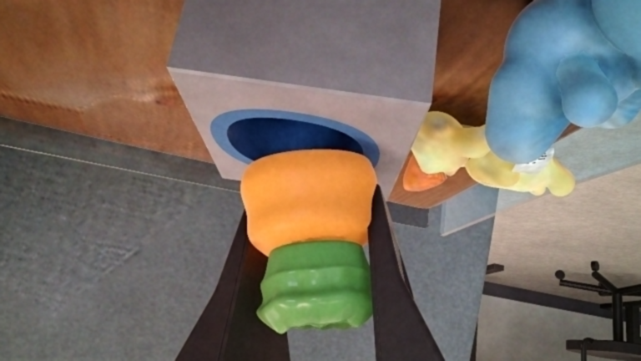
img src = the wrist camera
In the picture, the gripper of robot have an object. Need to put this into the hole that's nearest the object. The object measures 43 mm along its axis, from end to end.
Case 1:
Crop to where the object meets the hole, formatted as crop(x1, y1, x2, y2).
crop(160, 10, 480, 330)
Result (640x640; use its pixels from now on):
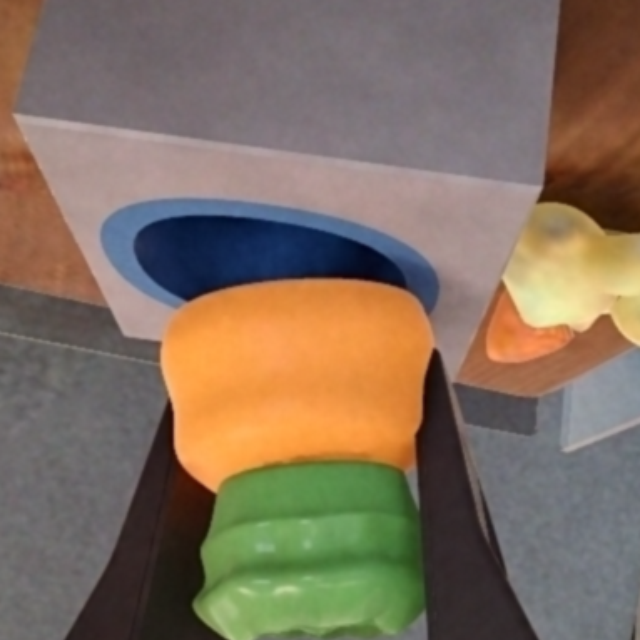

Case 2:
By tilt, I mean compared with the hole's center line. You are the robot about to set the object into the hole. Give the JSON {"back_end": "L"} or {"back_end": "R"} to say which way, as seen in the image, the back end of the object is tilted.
{"back_end": "R"}

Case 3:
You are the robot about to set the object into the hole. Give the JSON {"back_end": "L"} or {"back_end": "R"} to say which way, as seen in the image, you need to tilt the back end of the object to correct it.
{"back_end": "L"}

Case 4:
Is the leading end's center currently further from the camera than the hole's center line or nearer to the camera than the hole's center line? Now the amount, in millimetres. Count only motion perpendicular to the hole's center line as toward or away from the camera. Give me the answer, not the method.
further, 0.2 mm

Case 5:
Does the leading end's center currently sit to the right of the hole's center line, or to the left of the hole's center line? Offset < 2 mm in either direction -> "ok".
right

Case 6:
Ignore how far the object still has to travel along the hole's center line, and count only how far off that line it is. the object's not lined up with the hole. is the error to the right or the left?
to the right

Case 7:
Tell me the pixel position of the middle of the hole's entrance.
[271, 278]

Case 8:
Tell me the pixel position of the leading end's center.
[297, 323]

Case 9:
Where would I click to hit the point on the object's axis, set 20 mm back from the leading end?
[305, 464]

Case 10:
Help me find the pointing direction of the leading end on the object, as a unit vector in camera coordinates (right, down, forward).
[-0.06, -0.95, 0.31]

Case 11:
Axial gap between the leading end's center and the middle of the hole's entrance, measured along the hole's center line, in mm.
6.0 mm

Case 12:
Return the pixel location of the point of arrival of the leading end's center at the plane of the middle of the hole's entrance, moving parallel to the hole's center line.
[303, 284]

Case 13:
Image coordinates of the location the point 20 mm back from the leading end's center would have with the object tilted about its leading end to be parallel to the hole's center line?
[274, 462]
